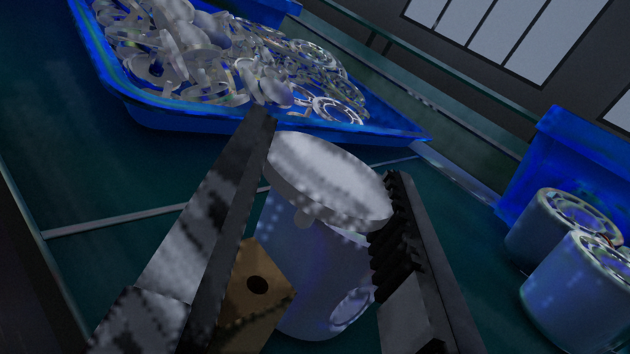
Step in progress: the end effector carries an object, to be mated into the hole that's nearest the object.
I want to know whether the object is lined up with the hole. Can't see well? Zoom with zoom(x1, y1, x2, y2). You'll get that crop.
zoom(140, 124, 370, 354)
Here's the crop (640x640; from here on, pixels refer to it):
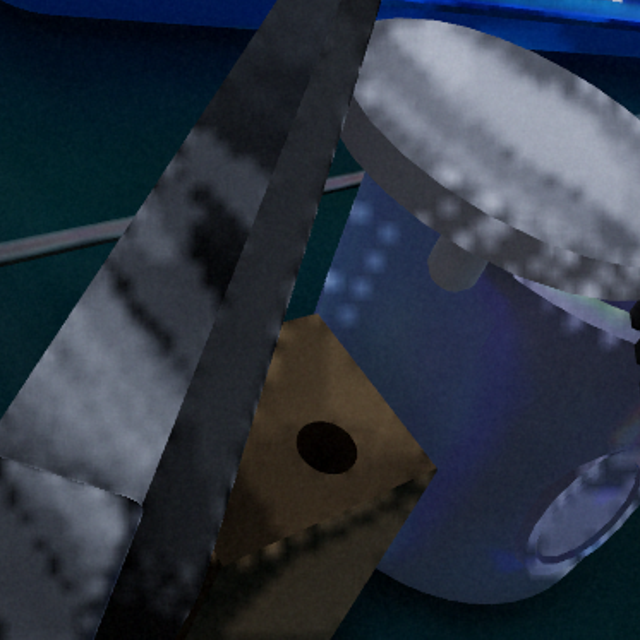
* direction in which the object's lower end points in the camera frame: [-0.44, 0.80, 0.42]
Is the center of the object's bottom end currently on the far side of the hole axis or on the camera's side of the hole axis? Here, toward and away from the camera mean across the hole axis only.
camera's side
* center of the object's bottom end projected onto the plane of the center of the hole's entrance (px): [334, 478]
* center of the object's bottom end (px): [447, 279]
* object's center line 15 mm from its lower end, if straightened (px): [524, 141]
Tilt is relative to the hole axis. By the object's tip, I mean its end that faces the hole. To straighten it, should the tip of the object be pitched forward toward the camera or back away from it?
The tip should be pitched back away from the camera.
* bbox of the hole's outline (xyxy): [296, 421, 357, 474]
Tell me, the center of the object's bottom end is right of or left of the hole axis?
right
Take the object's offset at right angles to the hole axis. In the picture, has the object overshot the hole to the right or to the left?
It has overshot to the right.
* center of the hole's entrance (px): [327, 447]
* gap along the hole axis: 27 mm
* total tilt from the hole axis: 2°
